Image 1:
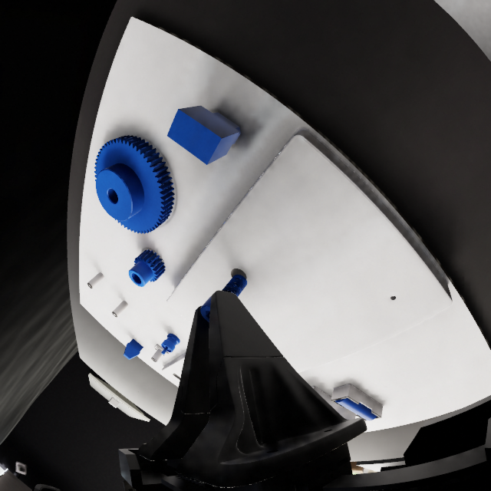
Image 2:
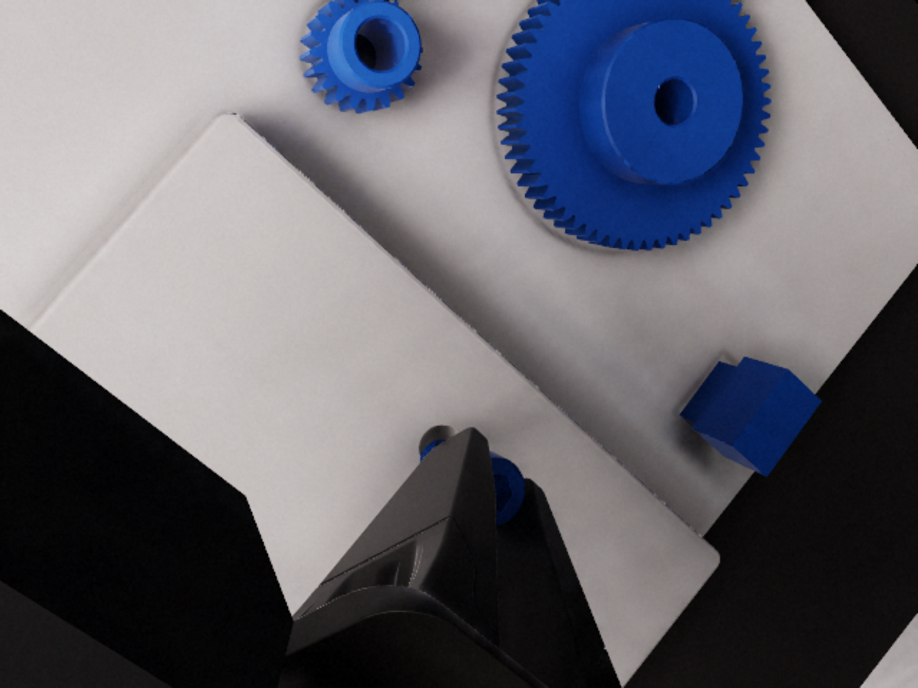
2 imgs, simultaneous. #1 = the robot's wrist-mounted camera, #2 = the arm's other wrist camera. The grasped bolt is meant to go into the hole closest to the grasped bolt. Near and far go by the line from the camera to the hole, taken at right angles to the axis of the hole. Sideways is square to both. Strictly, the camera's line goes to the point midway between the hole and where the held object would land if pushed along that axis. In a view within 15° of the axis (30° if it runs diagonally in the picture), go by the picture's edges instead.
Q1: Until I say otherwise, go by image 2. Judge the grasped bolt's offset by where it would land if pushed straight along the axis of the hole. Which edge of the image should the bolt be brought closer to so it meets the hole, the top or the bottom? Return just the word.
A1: top
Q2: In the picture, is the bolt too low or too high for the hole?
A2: It's too low in the picture.
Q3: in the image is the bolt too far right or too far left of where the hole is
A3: too far left
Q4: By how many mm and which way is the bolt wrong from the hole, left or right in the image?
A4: 1.2 mm left
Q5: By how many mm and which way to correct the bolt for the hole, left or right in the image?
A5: 1.2 mm right
